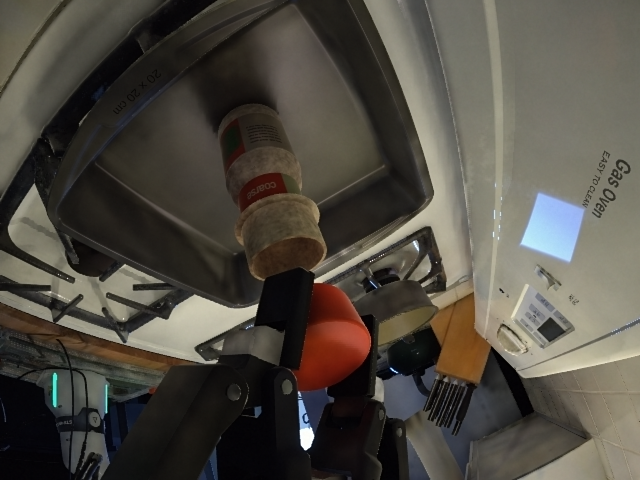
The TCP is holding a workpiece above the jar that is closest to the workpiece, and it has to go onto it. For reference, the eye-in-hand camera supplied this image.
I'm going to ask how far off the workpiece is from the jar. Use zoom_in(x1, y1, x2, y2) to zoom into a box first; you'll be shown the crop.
zoom_in(190, 180, 400, 390)
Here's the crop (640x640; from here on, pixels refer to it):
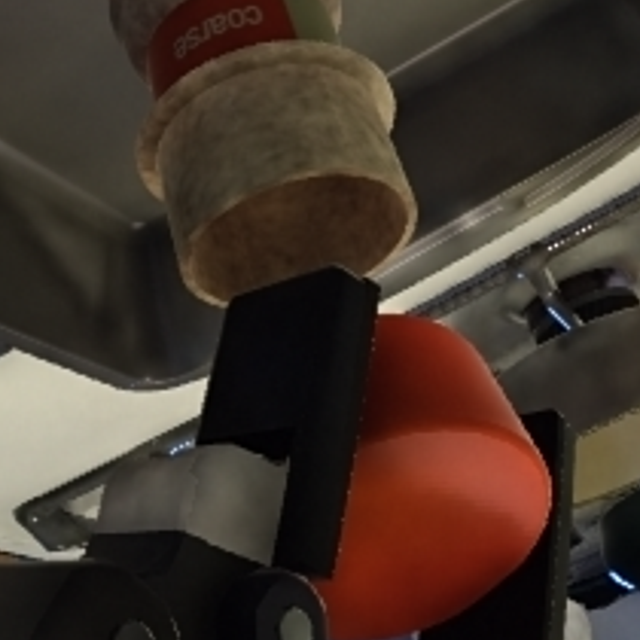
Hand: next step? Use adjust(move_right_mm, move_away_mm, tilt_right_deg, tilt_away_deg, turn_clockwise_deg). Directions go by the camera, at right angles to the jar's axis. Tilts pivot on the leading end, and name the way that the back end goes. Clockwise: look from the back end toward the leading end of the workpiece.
adjust(0.9, -2.2, -4, 24, 0)
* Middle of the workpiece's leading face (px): (350, 433)
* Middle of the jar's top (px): (300, 247)
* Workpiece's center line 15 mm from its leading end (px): (381, 507)
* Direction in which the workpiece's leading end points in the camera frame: [-0.31, -0.48, 0.82]
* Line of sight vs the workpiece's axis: 46 degrees
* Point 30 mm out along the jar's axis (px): (352, 419)
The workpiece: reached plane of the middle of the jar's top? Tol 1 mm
No
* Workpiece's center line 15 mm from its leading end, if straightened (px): (380, 529)
